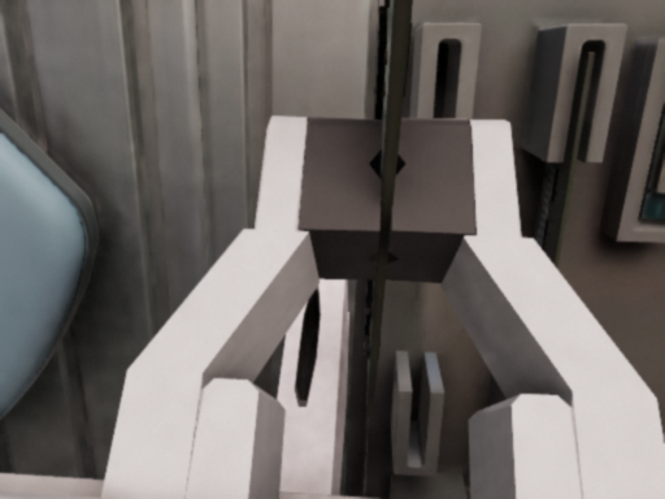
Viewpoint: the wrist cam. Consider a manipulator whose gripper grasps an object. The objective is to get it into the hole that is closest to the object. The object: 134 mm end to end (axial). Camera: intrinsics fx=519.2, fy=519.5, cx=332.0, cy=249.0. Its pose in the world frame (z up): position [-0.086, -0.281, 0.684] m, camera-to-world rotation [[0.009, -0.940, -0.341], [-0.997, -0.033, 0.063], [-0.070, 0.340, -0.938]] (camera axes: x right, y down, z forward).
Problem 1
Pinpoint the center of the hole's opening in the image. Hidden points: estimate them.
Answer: [309, 340]

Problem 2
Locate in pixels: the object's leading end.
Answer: [370, 355]

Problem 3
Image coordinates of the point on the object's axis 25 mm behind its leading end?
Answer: [374, 305]

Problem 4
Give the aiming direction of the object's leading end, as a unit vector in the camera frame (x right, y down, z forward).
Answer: [0.03, 0.59, 0.81]

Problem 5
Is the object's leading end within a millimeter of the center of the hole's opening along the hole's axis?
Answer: yes

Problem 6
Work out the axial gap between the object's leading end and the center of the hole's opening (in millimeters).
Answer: 1.0

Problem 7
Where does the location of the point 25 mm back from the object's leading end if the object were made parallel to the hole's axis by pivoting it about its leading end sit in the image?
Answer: [374, 301]

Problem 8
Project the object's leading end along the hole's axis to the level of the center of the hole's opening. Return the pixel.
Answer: [370, 357]

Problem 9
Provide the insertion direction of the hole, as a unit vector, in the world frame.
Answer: [-0.85, 0.00, -0.53]

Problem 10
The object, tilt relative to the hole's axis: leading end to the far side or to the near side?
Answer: far side

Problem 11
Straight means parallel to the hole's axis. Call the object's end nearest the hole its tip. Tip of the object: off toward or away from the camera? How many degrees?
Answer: Away, 2°

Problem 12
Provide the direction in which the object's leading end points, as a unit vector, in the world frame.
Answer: [-0.83, 0.00, -0.56]

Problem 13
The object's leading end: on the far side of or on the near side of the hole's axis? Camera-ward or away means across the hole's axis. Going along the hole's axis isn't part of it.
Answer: near side

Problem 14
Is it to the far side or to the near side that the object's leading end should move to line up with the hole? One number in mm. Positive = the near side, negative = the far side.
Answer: -5.3

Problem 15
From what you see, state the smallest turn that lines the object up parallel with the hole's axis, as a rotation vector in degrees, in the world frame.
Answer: [0, 2, 0]

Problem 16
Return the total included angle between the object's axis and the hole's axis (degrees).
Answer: 2
